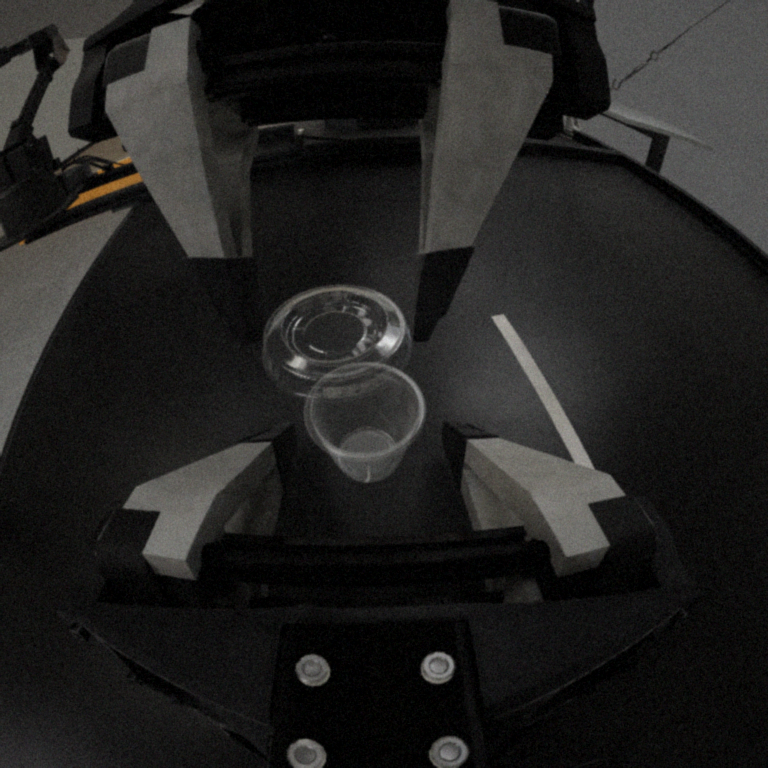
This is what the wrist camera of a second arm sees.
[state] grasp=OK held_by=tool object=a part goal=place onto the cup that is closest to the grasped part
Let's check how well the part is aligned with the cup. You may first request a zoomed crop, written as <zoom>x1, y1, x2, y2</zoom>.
<zoom>170, 220, 420, 470</zoom>
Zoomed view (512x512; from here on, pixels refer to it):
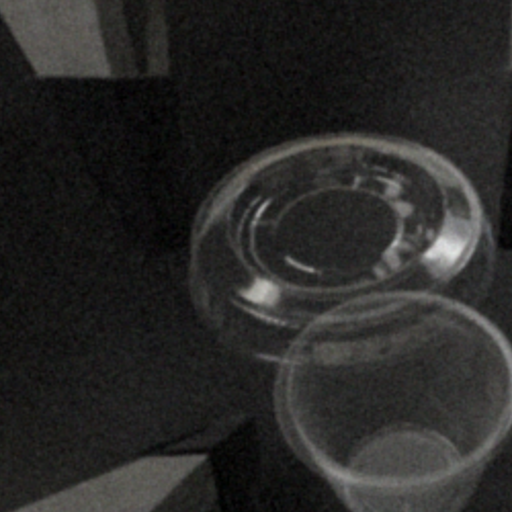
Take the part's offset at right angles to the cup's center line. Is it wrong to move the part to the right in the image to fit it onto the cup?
No
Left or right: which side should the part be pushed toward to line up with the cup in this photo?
right
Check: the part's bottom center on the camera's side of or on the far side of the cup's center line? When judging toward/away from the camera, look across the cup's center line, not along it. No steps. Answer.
far side
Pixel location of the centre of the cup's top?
(398, 380)
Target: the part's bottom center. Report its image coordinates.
(340, 250)
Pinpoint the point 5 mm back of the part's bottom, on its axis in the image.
(337, 226)
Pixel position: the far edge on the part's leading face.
(333, 156)
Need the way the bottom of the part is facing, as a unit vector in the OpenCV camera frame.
[0.00, 0.65, 0.76]
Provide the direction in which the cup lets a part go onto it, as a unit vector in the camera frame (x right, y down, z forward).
[0.01, 0.64, 0.76]
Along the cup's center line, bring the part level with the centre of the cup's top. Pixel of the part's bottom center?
(355, 359)
